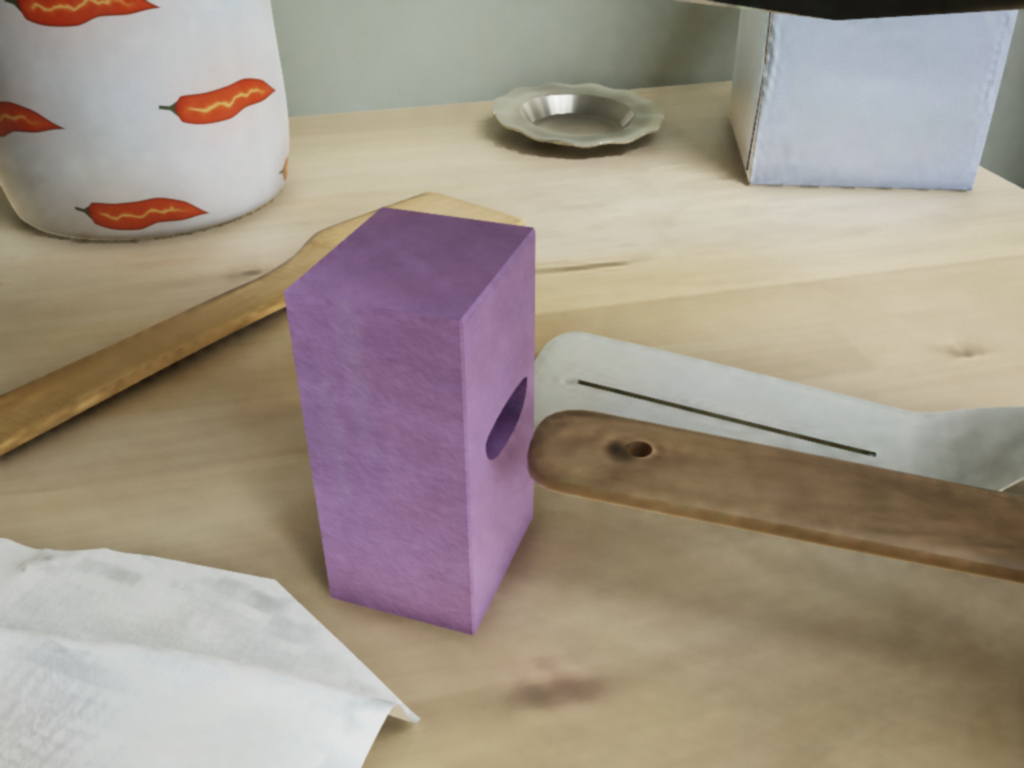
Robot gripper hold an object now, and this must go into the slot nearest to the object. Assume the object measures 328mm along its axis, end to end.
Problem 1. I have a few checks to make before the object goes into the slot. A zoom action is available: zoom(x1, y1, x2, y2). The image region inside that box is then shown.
zoom(360, 70, 990, 700)
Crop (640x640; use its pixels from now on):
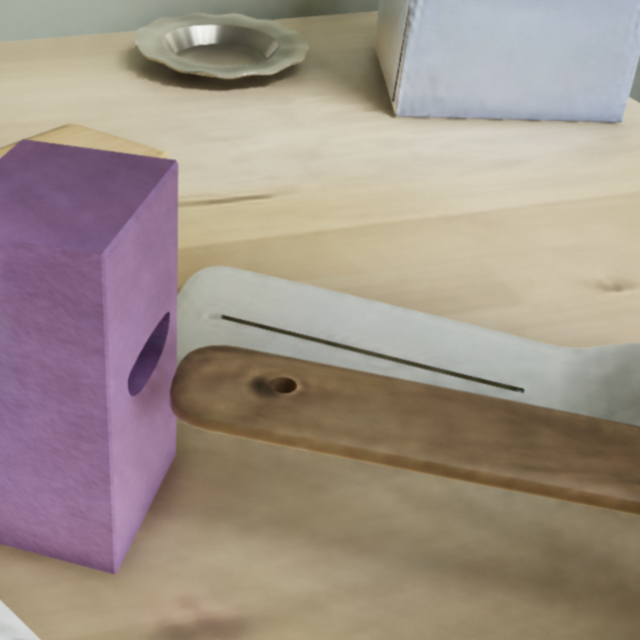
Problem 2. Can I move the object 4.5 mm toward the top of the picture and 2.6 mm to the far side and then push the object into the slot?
Yes. It's already straight, so go ahead.
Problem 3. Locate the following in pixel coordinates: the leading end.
(177, 382)
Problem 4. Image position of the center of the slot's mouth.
(149, 357)
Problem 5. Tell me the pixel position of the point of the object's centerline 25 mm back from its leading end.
(284, 404)
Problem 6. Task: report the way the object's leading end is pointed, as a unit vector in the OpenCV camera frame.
[-0.95, -0.17, 0.27]
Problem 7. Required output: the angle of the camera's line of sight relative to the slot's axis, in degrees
74°
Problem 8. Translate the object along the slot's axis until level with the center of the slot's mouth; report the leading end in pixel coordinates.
(143, 375)
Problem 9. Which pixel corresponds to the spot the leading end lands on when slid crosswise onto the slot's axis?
(183, 363)
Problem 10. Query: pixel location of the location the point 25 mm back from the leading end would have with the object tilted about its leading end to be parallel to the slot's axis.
(284, 404)
